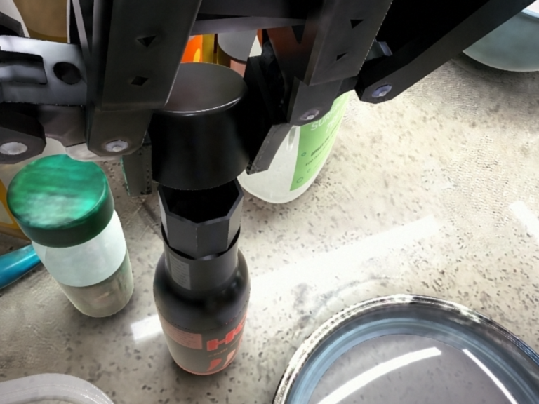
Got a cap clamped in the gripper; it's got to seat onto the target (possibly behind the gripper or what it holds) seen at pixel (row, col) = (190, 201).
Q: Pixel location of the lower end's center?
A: [197, 157]
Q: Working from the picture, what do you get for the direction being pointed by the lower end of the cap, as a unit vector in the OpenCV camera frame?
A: [-0.04, 0.75, 0.66]
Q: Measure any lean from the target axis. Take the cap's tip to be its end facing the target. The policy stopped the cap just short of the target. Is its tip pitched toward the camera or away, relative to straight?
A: Its tip is pitched toward the camera.
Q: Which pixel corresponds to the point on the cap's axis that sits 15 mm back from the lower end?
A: [194, 116]
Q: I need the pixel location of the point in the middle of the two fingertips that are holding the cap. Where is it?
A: [194, 157]
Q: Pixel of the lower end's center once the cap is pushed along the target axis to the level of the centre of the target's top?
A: [198, 178]
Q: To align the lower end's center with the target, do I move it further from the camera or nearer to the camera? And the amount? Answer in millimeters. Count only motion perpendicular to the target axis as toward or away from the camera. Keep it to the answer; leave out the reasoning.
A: Nearer, 5 mm
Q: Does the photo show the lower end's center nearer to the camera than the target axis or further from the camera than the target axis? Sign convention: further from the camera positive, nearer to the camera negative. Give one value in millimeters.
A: 5
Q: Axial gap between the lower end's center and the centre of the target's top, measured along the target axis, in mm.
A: 11 mm
